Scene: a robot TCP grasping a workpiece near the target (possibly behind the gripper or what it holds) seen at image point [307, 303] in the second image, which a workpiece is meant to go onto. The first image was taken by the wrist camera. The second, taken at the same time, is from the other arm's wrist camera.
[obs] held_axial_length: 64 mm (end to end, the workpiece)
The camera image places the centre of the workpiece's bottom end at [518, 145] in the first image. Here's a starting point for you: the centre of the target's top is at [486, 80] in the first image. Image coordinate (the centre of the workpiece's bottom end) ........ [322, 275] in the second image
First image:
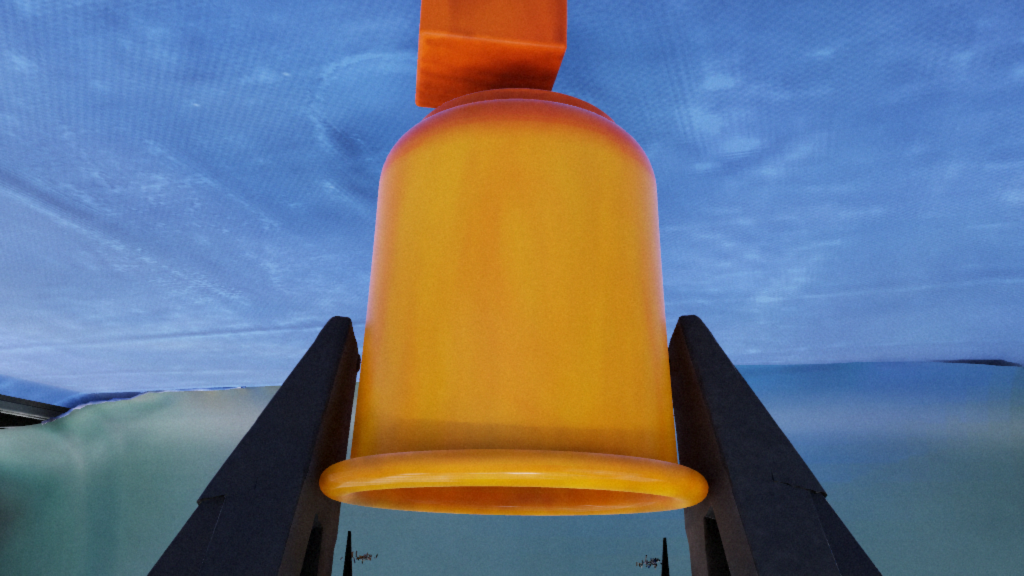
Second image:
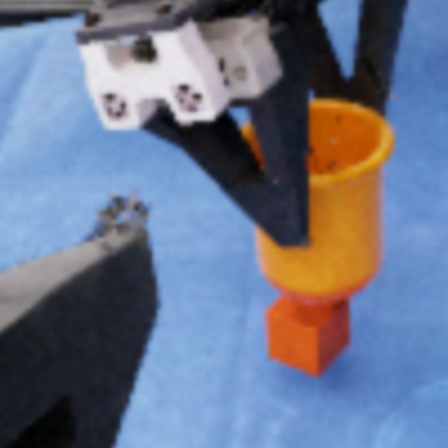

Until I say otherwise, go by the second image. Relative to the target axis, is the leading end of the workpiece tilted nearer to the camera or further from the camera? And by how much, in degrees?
1° nearer
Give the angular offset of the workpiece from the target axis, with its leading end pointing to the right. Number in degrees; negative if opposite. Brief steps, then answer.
Leading end at [322, 275]
50 mm back along its center line: [315, 169]
If it were straight, that would be at [318, 170]
The difference has a component of 3.0 px to the left
At about 2.66 px/mm, that's 3.0 / 2.66 = 1.1 mm
Its rear end leans asin(1.1 / 50) = 1° that way, so its leading end points to the right
Final answer: 1
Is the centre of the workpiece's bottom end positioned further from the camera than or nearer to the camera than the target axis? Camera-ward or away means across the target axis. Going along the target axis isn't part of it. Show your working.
The second image: leading end at [322, 275], target at [307, 303]
The first image: leading end at [518, 145], target at [486, 80]
Let g be the gap along the axis, d the offset away from the second image's camera, and s the offset to the right in the second image
s ≈ 6.7 mm
In the second image it looks 10.5 mm out along the axis: 0.78 g + 0.63 d = 10.5
In the first image it looks 11.2 mm out along the axis: 0.85 g - 0.26 d + 0.46 s = 11.2
Solving: g = 10.6 mm, d = 3.5 mm
Final answer: Further
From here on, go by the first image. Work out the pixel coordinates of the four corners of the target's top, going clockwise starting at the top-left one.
[417, 32], [569, 48], [543, 121], [413, 108]
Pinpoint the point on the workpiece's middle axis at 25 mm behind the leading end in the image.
[516, 272]
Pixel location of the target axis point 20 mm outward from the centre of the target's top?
[482, 180]
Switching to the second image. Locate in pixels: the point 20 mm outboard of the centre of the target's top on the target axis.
[305, 263]
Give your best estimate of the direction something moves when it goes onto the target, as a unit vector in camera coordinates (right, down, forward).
[-0.01, 0.76, 0.66]
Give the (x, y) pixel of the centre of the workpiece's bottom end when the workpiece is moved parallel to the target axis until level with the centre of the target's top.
[323, 296]
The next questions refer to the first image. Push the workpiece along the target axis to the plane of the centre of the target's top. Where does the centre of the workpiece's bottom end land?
[519, 94]
